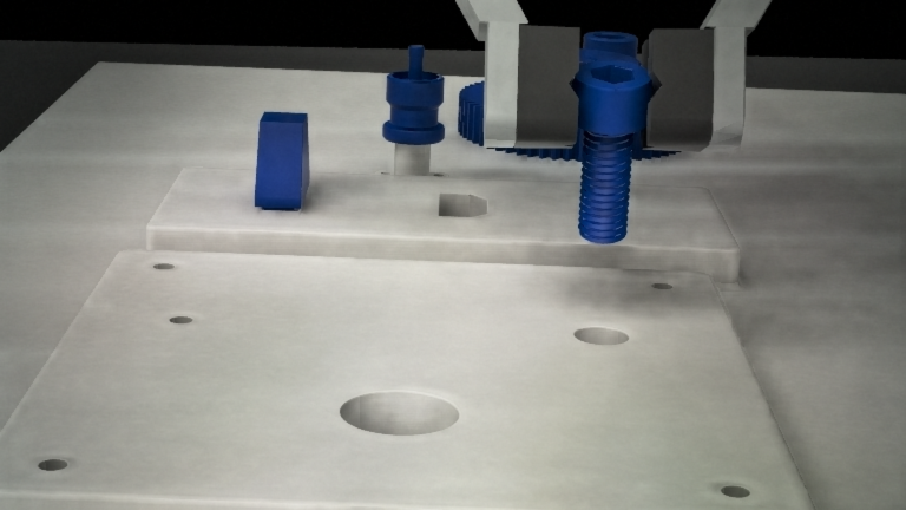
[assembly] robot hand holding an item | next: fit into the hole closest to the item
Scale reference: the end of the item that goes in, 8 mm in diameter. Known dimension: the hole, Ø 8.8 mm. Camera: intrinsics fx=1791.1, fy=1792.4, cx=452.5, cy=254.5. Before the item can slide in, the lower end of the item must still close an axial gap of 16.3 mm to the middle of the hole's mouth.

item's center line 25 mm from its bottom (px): [611, 92]
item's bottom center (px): [602, 232]
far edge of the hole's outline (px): [602, 326]

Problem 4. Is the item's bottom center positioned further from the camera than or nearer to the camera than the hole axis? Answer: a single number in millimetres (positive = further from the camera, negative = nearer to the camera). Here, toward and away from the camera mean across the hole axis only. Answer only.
5

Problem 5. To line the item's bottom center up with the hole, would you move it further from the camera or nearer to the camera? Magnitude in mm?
nearer, 5 mm
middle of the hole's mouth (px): [601, 335]
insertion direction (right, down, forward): [-0.04, 0.96, 0.28]
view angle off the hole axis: 71 degrees
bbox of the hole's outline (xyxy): [574, 326, 628, 344]
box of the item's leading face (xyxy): [577, 221, 627, 244]
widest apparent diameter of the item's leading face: 50 px
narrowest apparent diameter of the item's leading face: 22 px

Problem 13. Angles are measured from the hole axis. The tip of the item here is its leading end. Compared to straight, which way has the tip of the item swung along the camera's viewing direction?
Away from the camera
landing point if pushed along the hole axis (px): [596, 325]
